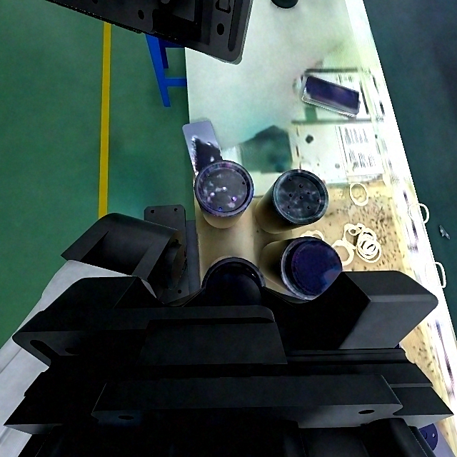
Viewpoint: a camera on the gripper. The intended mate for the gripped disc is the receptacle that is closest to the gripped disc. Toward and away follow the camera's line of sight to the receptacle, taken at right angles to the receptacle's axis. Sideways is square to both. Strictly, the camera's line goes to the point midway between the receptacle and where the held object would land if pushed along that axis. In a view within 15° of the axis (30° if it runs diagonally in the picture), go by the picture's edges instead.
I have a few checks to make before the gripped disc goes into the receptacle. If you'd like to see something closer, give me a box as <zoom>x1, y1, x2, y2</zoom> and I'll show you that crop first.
<zoom>170, 220, 310, 360</zoom>
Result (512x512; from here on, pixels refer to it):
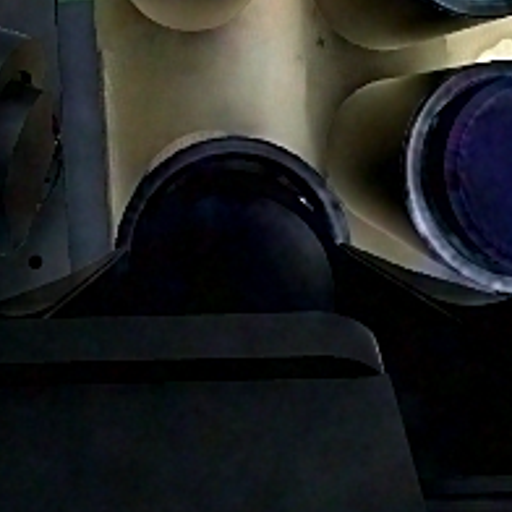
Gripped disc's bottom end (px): [233, 273]
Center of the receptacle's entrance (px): [235, 259]
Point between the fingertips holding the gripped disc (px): [228, 258]
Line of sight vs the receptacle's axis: 15°
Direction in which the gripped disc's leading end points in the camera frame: [0.00, 0.12, 0.99]

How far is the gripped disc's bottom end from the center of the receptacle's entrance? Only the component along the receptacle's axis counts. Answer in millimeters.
Unclear from nearly end-on: roughly 0 to 16 mm. A look from the side would settle it.
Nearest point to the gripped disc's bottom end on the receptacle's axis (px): [236, 263]
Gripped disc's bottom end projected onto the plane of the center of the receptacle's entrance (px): [231, 269]

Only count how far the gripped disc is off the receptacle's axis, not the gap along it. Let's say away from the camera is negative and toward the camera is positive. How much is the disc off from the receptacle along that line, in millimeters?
-2 mm

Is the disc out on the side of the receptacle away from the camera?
Yes

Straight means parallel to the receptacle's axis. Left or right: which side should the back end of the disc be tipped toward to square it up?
Right

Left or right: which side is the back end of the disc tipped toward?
Left

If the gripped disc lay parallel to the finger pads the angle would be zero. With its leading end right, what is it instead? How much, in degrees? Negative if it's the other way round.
0

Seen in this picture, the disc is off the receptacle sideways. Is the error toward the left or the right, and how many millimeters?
Toward the left, 2 mm

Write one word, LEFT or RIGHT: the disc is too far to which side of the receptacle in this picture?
LEFT
